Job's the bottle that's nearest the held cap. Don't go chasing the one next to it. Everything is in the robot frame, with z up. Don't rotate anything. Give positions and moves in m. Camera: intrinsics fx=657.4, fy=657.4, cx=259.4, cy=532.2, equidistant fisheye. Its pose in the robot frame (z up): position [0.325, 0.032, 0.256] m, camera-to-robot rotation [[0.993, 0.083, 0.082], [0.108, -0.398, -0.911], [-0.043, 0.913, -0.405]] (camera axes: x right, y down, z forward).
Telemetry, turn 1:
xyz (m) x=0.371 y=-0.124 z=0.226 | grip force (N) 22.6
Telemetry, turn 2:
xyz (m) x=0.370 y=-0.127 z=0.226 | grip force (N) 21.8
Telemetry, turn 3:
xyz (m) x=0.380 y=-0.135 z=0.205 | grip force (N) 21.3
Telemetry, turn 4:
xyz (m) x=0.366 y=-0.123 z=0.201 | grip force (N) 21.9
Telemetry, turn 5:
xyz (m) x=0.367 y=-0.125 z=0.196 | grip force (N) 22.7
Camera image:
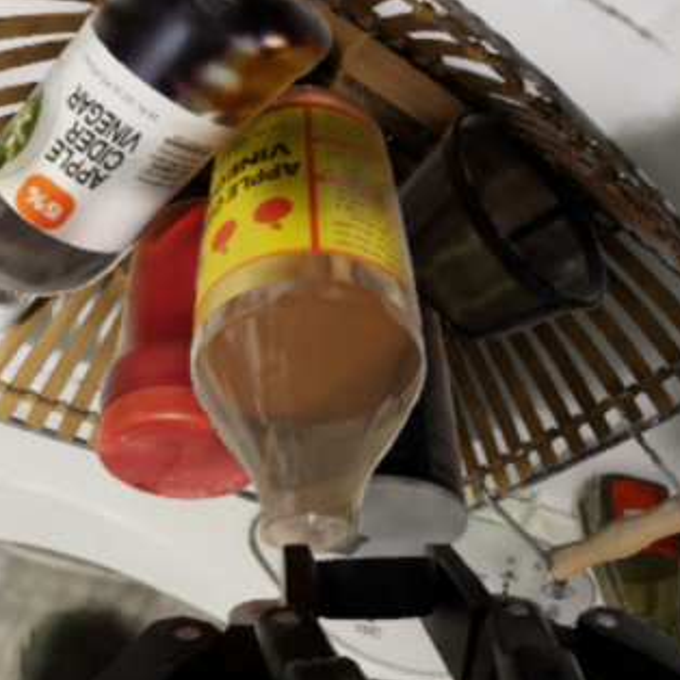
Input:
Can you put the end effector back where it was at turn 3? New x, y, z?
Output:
x=0.380 y=-0.135 z=0.205
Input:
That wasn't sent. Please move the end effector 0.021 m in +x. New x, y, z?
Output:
x=0.388 y=-0.125 z=0.196
